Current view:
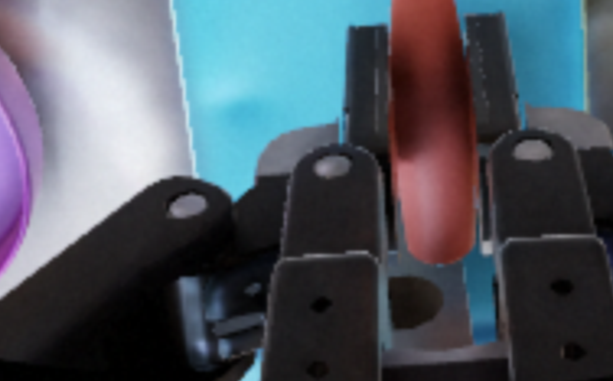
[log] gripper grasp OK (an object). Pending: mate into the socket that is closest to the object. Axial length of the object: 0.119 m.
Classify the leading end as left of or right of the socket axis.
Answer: Right

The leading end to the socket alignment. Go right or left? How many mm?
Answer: Left, 8 mm

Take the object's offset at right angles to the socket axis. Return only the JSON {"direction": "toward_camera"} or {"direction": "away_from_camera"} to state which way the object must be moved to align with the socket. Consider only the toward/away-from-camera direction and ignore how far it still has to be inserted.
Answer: {"direction": "toward_camera"}

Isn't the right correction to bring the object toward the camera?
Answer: Yes

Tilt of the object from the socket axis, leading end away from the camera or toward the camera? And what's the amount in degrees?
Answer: Toward, 1°
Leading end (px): [441, 252]
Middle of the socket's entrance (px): [400, 302]
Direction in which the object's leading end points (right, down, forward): [0.06, 0.95, 0.31]

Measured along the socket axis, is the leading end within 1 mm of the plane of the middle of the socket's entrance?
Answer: No
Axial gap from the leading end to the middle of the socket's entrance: 7 mm
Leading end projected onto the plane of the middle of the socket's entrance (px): [444, 287]
